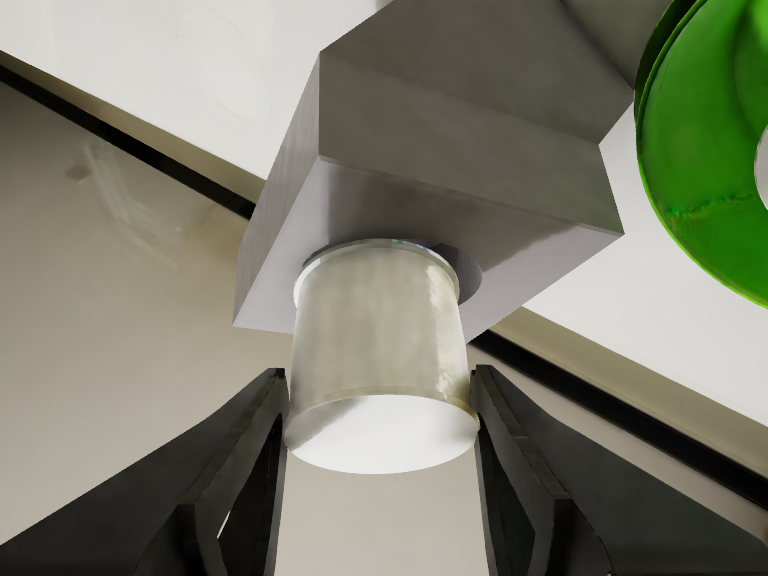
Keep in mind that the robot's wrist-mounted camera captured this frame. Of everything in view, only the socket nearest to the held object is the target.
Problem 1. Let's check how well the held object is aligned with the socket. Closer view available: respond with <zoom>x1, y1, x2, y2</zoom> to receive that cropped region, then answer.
<zoom>120, 110, 570, 560</zoom>
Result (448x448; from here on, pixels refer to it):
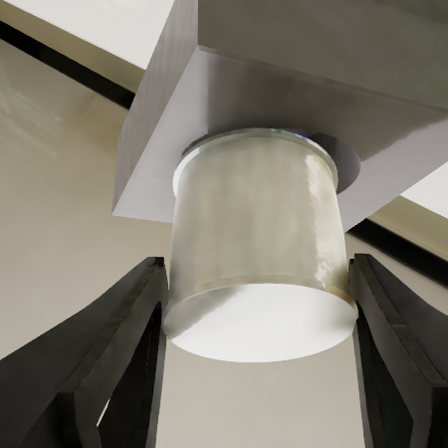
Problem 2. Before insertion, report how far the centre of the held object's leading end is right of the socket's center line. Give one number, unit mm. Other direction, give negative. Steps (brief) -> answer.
Leading end at (255, 182), socket at (274, 175)
Gap along the axis ≈ 4.4 mm
Pushed straight in, it lands at (255, 169)
Its miss has a component of 19.1 px left
Scale that way ≈ 3.28 px/mm
Offset = 19.1 / 3.28 = 5.8 mm
So: -5.8
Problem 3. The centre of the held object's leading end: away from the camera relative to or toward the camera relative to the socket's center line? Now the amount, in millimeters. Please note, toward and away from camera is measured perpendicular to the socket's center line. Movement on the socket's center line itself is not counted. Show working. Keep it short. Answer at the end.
Leading end at (255, 182), socket at (274, 175)
Gap along the axis ≈ 4.4 mm
Pushed straight in, it lands at (255, 169)
Its miss has a component of 6.8 px toward the camera
Scale that way ≈ 1.56 px/mm
Offset = 6.8 / 1.56 = 4.4 mm
So: Toward, 4.4 mm
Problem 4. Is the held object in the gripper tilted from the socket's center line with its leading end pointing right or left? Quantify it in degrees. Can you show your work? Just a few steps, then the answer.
Leading end at (255, 182)
30 mm back along its center line: (258, 272)
If it were straight, that would be at (260, 280)
The difference has a component of 0.7 px left
At about 3.72 px/mm, that's 0.7 / 3.72 = 0.2 mm
Its tail end leans asin(0.2 / 30) = 0° that way
So: 0 degrees
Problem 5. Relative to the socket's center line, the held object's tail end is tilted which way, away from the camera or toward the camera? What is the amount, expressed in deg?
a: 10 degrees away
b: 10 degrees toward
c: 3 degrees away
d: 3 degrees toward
b
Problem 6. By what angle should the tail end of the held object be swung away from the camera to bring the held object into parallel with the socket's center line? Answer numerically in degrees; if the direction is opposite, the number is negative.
10
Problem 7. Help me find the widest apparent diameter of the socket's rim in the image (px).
173 px
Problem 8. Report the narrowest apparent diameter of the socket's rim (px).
81 px
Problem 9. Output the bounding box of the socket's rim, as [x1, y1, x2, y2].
[188, 128, 360, 211]
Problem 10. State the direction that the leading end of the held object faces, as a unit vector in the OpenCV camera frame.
[-0.03, -0.79, 0.62]
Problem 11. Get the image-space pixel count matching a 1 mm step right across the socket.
3.2
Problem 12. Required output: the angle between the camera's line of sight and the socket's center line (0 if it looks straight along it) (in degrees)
62 degrees
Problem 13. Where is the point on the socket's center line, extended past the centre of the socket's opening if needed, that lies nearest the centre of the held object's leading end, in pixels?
(275, 188)
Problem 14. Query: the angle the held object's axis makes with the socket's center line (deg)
10 degrees
